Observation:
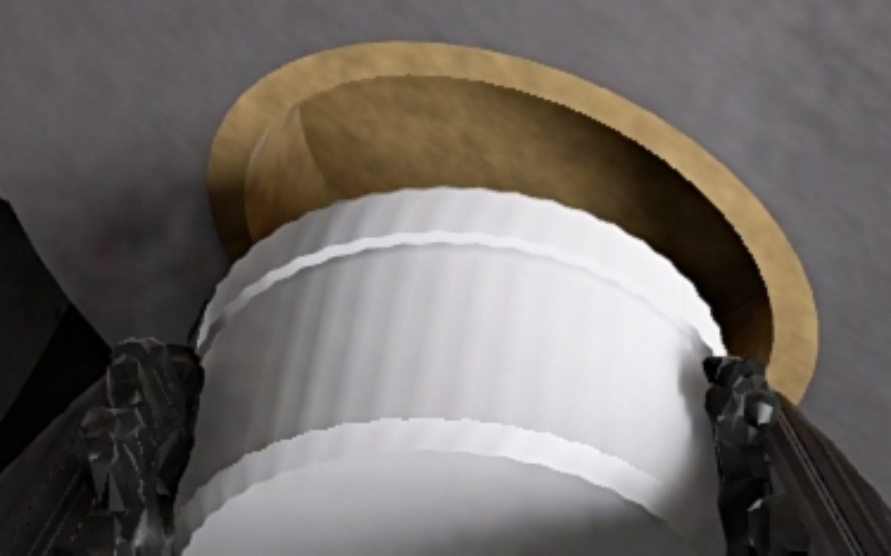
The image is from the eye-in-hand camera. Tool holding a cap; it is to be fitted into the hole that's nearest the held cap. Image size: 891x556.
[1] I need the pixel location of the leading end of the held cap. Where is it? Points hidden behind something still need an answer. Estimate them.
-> [461, 364]
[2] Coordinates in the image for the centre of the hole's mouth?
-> [497, 276]
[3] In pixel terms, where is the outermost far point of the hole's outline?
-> [446, 416]
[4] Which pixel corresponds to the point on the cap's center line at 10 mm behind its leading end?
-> [452, 519]
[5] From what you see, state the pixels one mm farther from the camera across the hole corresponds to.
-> 9.7
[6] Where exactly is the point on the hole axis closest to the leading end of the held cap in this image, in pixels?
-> [465, 364]
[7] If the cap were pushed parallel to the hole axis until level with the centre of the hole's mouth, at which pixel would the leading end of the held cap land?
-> [493, 277]
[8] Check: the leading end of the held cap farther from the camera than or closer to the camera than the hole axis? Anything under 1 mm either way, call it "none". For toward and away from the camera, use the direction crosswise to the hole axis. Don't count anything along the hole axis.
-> none
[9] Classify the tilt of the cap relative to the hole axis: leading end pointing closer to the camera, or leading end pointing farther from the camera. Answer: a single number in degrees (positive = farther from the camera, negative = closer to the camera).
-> 6
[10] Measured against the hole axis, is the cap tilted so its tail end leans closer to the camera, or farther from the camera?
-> closer
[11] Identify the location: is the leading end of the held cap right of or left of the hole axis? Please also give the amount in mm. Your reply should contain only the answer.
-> 0 mm
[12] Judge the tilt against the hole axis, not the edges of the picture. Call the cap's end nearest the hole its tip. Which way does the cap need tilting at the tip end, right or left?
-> Right
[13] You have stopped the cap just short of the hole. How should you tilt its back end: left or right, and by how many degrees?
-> Left, 14°
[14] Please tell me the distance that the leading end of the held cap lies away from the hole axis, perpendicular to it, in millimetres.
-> 0
